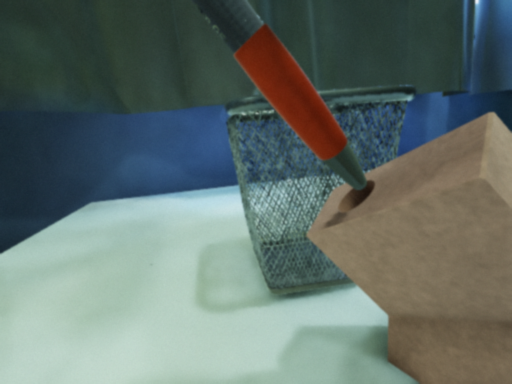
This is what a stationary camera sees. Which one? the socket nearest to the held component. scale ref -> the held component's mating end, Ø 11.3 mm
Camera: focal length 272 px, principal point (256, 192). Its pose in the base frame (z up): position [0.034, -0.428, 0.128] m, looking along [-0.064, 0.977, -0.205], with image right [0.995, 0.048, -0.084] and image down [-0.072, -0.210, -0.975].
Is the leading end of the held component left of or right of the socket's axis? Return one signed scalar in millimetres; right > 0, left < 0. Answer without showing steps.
4

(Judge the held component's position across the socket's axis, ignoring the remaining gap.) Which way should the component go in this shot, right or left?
It should go left.

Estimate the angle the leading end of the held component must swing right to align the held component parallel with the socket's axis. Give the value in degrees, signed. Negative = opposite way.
5

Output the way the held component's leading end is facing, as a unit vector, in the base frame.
[0.58, 0.27, -0.77]

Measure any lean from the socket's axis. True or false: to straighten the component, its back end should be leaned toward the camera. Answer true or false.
false

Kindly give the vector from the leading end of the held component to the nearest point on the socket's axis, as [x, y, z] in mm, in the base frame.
[-2.7, 1.6, -2.3]
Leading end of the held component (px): (361, 185)
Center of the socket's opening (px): (355, 196)
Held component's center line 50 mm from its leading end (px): (262, 57)
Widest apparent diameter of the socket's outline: 46 px
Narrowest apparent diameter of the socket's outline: 17 px
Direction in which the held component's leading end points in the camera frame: [0.65, 0.65, 0.38]
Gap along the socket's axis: 2 mm
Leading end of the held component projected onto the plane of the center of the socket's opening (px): (365, 189)
